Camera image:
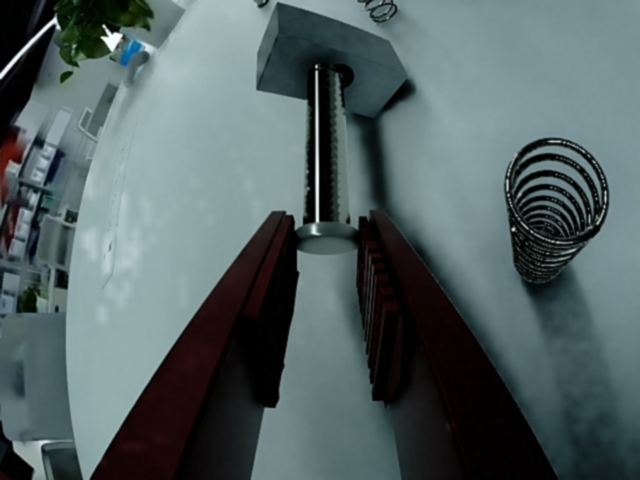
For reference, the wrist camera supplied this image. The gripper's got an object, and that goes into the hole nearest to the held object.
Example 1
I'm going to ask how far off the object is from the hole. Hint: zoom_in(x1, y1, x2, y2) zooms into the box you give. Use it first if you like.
zoom_in(220, 0, 410, 190)
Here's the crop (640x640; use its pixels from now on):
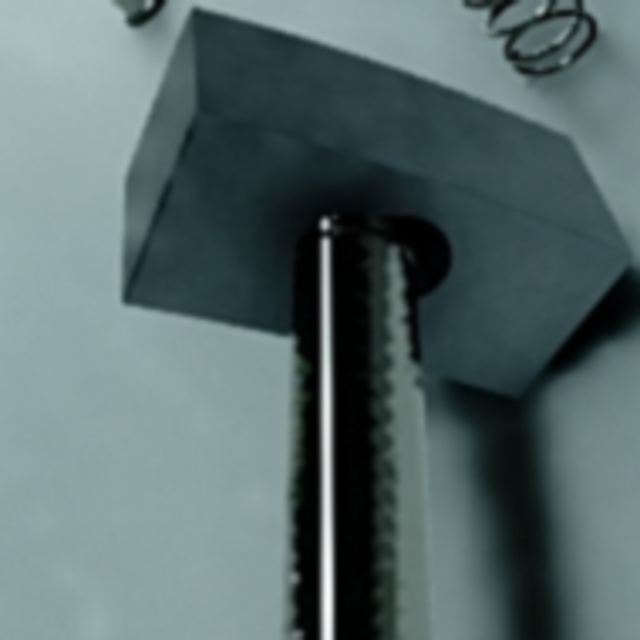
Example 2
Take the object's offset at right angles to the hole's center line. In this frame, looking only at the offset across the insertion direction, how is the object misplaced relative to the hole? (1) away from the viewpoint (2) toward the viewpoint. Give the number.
2
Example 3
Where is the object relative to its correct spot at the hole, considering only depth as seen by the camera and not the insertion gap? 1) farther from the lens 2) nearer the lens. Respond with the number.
2
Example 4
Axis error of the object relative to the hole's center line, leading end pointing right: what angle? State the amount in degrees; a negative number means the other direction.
+8
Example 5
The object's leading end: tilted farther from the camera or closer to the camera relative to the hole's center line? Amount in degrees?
2° closer
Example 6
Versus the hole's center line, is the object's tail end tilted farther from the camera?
yes
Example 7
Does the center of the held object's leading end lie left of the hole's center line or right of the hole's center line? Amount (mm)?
4 mm left
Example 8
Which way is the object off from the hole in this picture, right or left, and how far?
Left, 4 mm
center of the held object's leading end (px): (353, 255)
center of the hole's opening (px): (393, 261)
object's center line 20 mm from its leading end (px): (355, 400)
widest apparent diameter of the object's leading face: 118 px
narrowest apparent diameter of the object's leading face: 85 px
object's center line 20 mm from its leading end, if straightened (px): (384, 389)
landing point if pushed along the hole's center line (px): (350, 241)
